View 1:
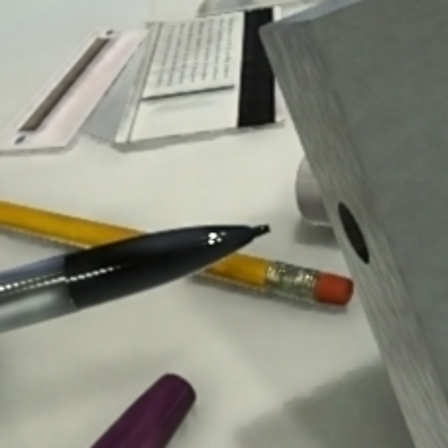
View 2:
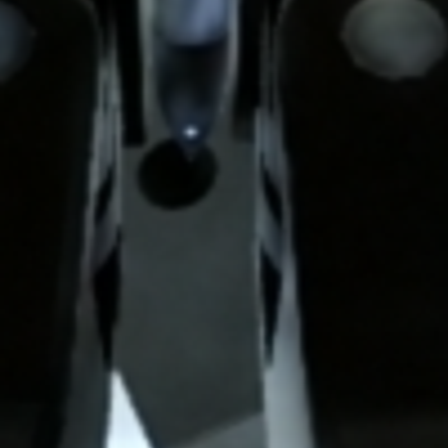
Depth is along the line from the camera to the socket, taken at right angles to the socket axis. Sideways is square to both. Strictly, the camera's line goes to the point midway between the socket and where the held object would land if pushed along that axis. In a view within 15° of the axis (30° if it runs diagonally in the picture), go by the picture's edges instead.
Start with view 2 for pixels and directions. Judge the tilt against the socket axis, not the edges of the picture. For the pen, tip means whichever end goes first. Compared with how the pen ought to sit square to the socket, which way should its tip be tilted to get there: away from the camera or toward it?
Toward it
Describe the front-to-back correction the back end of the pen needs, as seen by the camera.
Leaning away from the camera
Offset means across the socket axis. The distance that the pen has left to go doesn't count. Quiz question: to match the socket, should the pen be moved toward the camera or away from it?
Away from it
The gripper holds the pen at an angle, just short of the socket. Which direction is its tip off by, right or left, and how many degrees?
Left, 13 degrees
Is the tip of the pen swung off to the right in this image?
No.
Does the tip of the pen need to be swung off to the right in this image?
Yes.
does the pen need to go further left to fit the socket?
yes
